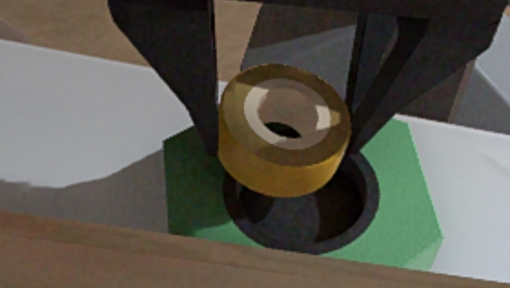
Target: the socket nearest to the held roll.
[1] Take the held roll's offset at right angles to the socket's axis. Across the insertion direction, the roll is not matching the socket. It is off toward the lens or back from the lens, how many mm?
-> Back from the lens, 13.4 mm.
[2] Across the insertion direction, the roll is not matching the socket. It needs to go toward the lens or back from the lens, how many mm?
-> Toward the lens, 13.4 mm.
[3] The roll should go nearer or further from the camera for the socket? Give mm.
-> Nearer, 13.4 mm.
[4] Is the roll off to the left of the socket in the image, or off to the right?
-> It's off to the left.
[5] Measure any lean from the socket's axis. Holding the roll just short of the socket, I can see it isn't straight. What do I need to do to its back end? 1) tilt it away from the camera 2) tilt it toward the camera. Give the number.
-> 1
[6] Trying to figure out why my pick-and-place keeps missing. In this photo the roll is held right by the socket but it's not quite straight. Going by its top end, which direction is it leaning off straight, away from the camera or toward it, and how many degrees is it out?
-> Toward the camera, 3°
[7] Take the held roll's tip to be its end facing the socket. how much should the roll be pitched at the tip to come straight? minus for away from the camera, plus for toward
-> +3°
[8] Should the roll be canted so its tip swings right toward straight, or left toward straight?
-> Right
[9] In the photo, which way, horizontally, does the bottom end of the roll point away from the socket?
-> Left
